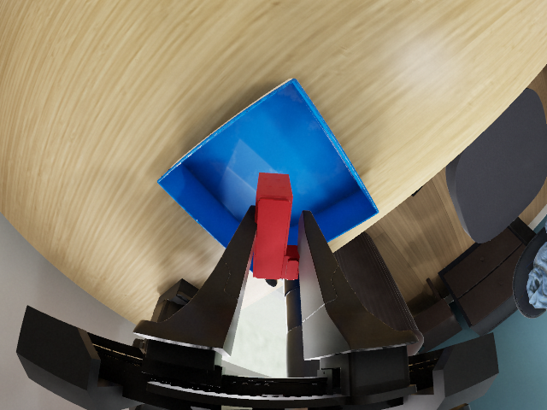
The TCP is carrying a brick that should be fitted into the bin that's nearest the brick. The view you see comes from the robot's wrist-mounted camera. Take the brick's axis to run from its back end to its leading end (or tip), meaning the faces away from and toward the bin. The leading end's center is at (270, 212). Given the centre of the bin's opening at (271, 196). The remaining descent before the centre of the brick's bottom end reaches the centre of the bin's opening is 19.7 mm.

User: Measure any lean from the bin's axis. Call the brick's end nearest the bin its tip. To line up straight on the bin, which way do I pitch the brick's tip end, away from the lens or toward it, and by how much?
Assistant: Toward the lens, 3°
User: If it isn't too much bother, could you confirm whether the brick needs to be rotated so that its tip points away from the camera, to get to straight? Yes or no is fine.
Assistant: No
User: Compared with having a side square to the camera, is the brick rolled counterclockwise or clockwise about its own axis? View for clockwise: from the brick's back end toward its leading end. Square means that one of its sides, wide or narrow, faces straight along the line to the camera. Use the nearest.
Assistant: Clockwise
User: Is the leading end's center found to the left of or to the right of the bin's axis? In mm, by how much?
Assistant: 0.5 mm left
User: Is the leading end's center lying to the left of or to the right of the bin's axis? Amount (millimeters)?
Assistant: 0.5 mm left
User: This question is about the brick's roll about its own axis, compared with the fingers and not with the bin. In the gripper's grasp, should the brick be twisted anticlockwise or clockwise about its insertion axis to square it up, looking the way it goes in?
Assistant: Clockwise
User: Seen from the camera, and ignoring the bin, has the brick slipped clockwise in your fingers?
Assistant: No
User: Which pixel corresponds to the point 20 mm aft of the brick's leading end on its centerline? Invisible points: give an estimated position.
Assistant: (270, 231)
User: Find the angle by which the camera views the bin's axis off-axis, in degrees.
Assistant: 28
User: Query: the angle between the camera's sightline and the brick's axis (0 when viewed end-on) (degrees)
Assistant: 29
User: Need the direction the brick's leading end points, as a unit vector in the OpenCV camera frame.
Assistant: [-0.01, -0.45, 0.89]
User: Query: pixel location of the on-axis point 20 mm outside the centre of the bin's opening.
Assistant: (271, 213)
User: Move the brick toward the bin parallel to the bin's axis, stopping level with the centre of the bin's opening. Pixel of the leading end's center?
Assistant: (270, 196)
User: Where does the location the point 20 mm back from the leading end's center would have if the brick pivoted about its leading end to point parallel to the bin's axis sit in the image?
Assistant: (270, 233)
